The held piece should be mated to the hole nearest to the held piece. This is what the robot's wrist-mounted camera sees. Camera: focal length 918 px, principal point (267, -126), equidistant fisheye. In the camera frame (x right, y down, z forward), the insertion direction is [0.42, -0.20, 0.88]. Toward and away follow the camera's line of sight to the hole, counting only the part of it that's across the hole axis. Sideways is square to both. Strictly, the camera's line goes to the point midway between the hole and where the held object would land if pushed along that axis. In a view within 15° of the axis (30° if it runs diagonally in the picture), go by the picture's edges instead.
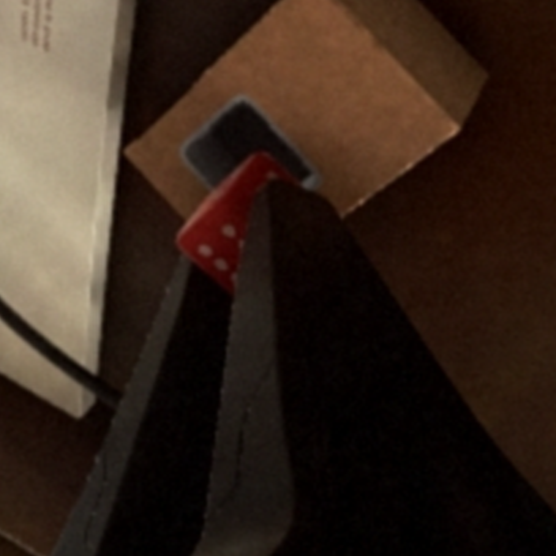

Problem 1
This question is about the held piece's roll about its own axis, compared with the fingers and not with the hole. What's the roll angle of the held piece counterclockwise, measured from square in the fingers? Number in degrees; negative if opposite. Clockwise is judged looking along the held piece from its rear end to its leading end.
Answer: 2
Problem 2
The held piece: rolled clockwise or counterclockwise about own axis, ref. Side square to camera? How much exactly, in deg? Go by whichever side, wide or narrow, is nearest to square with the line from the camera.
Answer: Clockwise, 12°
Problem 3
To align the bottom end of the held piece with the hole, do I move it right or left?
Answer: Left
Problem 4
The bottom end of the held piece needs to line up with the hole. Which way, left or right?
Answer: Left
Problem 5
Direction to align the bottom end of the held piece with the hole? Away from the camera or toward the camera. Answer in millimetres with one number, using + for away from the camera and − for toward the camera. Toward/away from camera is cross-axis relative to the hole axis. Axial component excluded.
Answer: -0.9
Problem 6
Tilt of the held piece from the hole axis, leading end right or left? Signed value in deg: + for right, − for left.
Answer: -5
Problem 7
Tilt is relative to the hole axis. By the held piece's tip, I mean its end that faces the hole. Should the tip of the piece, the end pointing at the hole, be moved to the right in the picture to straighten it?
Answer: Yes
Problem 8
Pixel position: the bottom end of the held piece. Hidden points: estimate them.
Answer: (269, 200)
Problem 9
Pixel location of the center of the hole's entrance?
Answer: (248, 165)
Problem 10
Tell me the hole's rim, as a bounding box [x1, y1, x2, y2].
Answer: [180, 96, 320, 229]
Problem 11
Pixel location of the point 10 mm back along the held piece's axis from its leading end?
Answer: (244, 238)
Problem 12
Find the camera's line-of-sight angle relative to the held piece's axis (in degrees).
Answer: 41°
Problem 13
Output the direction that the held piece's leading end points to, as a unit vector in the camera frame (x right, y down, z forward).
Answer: [0.36, -0.26, 0.89]
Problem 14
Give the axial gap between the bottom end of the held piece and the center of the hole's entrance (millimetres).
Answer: 1.7 mm
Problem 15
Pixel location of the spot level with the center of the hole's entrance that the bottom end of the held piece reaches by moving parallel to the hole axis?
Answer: (274, 194)
